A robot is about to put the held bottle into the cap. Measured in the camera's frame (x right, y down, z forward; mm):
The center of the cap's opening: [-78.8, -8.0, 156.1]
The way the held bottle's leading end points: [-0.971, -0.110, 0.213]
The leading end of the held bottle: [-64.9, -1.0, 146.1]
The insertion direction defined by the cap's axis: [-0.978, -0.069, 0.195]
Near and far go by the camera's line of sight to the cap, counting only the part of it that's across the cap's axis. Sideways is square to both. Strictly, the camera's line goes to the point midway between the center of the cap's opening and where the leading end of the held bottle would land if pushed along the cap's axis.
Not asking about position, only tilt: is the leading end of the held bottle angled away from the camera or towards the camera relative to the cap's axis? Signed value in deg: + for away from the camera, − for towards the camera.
1

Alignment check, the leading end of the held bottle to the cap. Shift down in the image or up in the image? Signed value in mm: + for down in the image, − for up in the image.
-6

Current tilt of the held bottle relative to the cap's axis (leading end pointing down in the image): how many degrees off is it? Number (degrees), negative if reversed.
-2

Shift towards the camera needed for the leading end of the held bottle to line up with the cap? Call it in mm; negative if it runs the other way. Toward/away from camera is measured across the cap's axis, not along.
-7
